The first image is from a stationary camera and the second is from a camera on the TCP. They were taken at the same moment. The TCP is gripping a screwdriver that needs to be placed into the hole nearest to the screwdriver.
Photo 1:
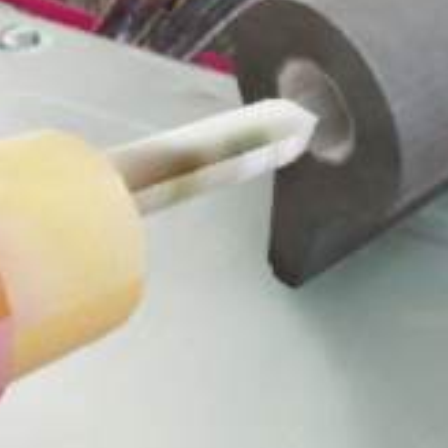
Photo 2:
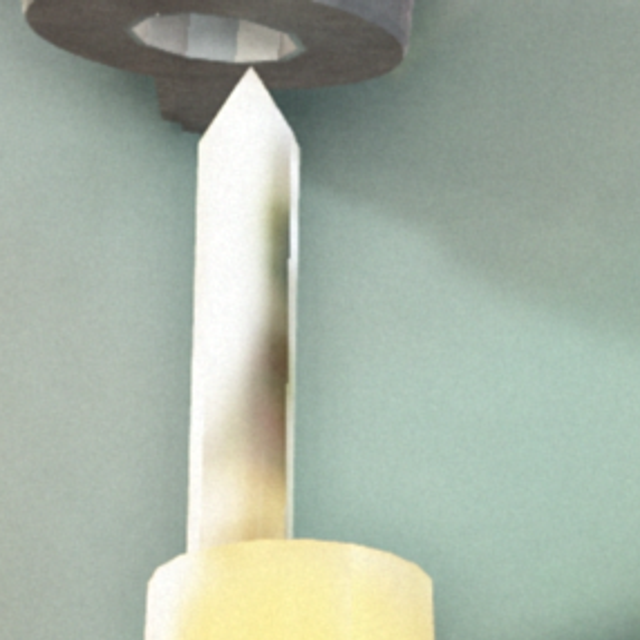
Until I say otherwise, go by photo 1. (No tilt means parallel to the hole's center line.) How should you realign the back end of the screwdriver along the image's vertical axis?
Tilt it down
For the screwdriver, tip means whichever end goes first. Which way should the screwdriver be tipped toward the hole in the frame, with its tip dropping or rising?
rising
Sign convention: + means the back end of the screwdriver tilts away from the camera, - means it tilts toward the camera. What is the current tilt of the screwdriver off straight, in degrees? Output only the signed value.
-18
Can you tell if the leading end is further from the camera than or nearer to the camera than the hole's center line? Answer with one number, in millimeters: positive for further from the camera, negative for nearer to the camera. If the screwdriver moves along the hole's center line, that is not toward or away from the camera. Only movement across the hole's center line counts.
-3.1
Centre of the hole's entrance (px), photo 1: (314,111)
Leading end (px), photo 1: (318,117)
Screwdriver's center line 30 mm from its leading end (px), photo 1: (53,210)
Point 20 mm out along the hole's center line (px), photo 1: (129,215)
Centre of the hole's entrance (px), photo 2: (214,39)
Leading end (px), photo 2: (250,66)
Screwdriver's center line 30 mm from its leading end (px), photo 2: (241,567)
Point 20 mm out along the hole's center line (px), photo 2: (181,389)
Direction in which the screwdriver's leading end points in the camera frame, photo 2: [0.02, -0.98, 0.22]
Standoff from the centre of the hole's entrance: 1.9 mm
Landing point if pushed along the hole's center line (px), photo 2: (254,32)
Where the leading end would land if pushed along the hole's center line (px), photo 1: (334,108)
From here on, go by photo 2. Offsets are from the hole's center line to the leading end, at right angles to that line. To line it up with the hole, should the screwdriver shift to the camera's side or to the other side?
the other side
